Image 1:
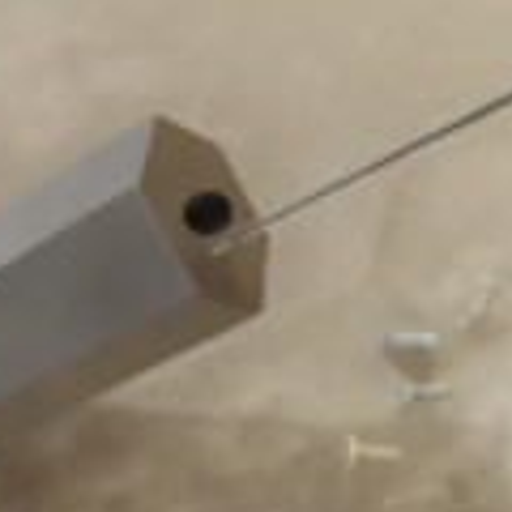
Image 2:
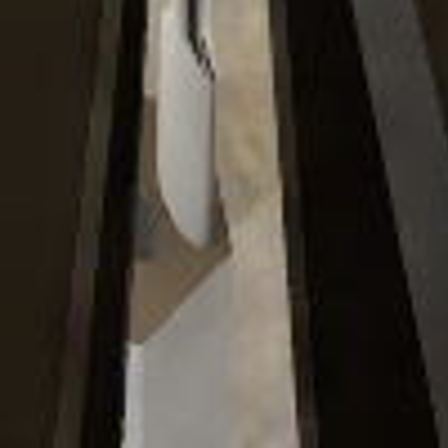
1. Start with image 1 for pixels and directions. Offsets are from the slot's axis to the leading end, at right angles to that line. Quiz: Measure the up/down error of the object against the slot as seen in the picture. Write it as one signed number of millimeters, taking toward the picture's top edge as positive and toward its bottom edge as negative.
-2.8 mm

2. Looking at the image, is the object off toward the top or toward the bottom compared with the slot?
It's off toward the bottom of the image.

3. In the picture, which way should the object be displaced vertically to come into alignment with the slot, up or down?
Up

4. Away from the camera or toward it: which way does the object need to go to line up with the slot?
away

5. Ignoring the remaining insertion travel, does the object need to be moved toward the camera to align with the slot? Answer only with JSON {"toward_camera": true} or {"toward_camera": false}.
{"toward_camera": false}

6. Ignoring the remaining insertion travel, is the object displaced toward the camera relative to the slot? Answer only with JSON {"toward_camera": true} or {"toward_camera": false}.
{"toward_camera": true}
